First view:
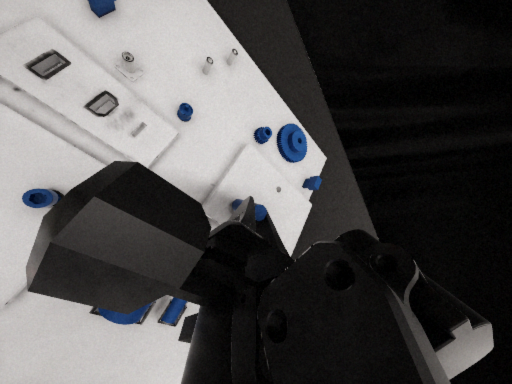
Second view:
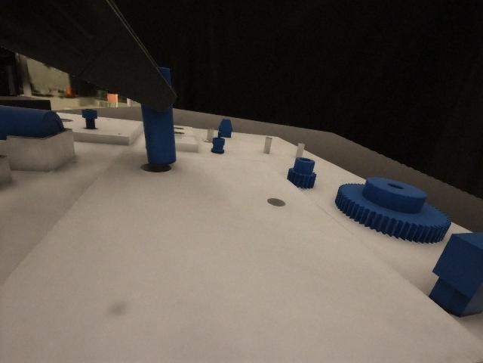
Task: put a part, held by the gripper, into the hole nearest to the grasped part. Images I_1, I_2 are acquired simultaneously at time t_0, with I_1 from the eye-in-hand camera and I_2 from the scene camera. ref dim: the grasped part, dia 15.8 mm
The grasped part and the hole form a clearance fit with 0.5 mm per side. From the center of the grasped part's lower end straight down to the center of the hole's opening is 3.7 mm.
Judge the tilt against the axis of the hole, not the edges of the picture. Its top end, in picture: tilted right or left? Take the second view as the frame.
left
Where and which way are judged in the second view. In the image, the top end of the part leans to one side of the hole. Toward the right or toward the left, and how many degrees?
Toward the left, 6°
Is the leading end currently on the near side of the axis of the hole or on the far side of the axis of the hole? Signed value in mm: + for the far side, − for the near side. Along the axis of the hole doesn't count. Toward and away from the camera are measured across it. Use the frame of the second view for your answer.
+0.5
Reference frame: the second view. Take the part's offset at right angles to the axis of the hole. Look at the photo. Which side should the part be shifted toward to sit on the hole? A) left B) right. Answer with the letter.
A
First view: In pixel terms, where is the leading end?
[237, 205]
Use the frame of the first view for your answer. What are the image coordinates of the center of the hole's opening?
[235, 207]
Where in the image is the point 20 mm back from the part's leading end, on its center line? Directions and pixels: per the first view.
[245, 208]
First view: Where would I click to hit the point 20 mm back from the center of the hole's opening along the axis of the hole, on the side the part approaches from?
[243, 208]
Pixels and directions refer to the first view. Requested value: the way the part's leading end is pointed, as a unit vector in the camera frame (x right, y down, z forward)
[-0.51, -0.07, 0.86]
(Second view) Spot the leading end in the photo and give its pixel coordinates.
[162, 161]
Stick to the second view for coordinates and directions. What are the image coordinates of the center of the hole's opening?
[156, 167]
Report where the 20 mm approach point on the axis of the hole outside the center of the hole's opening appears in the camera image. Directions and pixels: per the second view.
[156, 133]
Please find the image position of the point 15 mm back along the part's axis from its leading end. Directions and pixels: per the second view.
[159, 135]
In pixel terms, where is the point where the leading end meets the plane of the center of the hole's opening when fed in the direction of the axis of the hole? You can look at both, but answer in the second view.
[162, 167]
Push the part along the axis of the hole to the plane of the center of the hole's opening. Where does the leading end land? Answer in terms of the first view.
[236, 205]
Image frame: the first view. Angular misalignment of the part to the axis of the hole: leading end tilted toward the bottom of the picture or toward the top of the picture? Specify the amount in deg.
6° up
